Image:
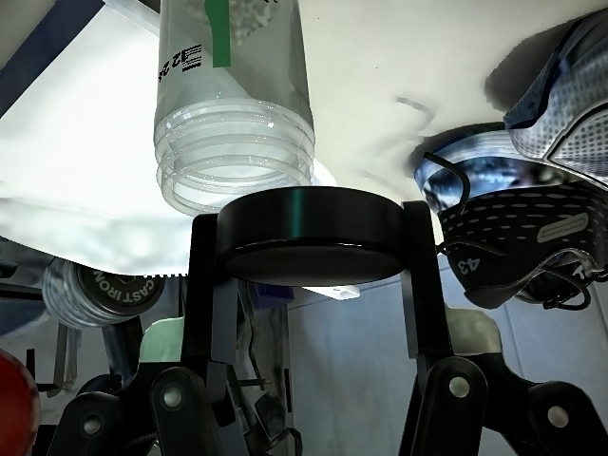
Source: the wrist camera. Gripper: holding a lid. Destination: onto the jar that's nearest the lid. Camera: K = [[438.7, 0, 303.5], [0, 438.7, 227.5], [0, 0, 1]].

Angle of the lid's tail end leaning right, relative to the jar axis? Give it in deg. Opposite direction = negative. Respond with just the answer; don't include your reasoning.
-5
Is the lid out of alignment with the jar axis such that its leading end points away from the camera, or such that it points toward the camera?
Toward
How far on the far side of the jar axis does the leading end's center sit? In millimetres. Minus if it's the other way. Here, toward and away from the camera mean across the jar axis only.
-7.2
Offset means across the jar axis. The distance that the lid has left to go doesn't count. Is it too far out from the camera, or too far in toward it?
Too far in toward the camera, 7.2 mm.
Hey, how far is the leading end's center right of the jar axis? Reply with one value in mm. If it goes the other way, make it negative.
20.0
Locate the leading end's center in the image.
[311, 222]
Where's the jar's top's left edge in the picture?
[162, 201]
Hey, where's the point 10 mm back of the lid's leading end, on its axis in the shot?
[311, 258]
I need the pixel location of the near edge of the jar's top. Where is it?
[229, 161]
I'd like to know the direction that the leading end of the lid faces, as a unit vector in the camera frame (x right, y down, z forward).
[0.00, -0.95, 0.32]
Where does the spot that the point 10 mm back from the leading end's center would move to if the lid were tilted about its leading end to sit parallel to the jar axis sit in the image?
[314, 258]
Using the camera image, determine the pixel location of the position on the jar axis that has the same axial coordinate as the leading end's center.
[239, 236]
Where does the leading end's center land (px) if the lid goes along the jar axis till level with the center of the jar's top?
[307, 182]
